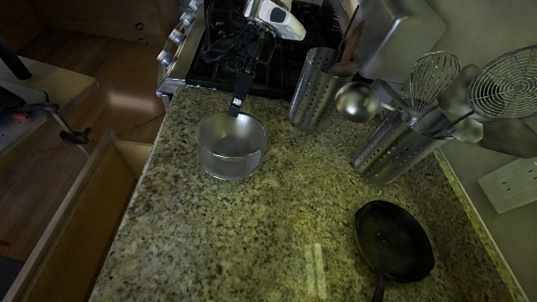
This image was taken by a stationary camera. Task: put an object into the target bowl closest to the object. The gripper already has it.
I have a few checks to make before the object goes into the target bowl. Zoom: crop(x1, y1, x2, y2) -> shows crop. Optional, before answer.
crop(170, 80, 290, 200)
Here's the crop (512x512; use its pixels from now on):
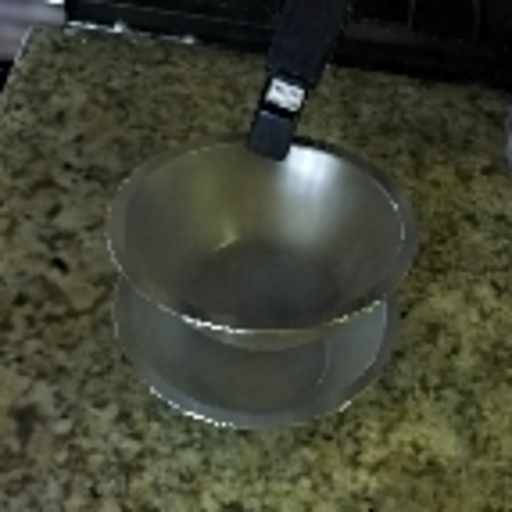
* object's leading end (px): (264, 295)
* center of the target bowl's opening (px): (261, 303)
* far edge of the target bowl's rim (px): (268, 208)
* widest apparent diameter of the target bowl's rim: 258 px
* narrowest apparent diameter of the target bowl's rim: 205 px
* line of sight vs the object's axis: 45°
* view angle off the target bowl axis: 36°
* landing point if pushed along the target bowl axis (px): (264, 302)
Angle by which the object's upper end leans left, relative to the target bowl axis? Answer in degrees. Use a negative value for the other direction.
2
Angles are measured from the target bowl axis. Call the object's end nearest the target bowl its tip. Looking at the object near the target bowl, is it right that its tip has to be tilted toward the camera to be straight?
No
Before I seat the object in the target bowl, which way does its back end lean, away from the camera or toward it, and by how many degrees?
Away from the camera, by 9 degrees.
